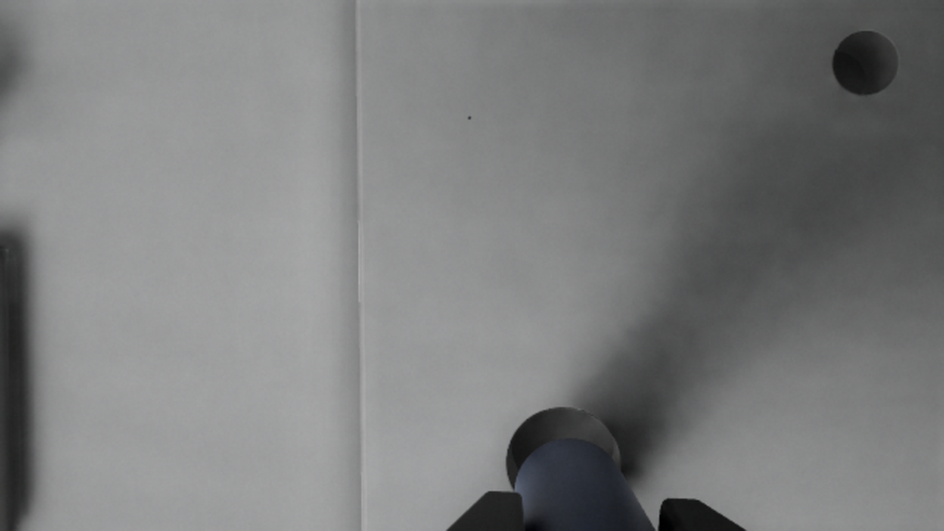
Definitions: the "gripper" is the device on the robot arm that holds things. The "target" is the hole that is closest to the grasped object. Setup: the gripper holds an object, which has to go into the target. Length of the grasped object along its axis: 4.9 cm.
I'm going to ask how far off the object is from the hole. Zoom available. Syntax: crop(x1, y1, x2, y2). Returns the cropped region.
crop(410, 291, 650, 531)
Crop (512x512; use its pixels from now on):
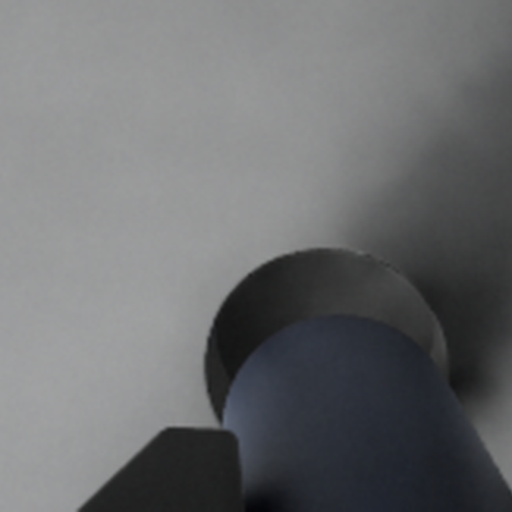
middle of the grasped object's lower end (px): (339, 430)
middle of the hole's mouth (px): (326, 368)
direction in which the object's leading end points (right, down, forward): [0.02, 0.00, 1.00]
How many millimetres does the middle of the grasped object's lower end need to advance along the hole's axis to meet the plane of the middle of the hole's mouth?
Hard to tell when looking along the axis: roughly 0 to 14 mm. A side view would help.
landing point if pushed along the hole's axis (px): (338, 413)
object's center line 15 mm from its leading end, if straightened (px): (344, 495)
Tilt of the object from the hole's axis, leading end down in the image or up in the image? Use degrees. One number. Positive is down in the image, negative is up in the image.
1
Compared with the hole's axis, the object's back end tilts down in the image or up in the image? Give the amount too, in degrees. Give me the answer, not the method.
up, 1 degree
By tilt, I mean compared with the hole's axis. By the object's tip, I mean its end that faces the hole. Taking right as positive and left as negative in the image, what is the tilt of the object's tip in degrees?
-4°
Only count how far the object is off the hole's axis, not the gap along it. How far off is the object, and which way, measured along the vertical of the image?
3.1 mm toward the bottom
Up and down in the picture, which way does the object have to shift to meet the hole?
Up
